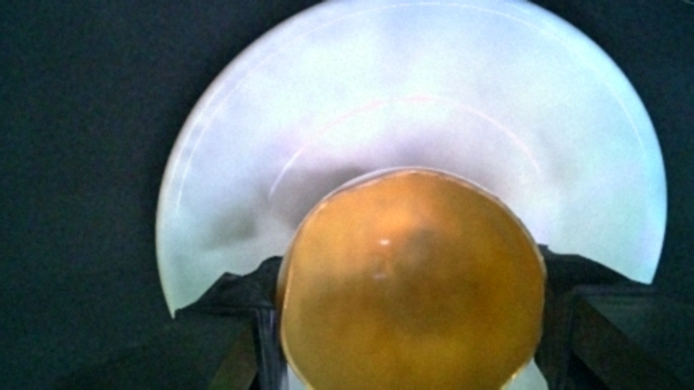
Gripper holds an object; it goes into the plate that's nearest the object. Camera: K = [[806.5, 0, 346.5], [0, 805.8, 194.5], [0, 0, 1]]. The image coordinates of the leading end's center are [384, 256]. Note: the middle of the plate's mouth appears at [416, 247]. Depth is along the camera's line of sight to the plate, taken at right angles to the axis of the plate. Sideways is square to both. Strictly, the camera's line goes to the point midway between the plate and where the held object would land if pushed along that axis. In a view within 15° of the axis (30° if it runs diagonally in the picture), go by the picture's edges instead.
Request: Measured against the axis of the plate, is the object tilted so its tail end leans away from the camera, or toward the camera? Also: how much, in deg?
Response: Toward, 10°
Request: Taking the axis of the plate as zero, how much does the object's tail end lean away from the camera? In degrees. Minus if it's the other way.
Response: -10
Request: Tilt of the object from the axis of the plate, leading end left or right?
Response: Left
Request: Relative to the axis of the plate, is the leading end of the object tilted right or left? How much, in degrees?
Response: Left, 4°
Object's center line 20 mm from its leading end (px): [403, 288]
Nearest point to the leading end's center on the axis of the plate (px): [416, 248]
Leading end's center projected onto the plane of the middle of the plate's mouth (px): [384, 255]
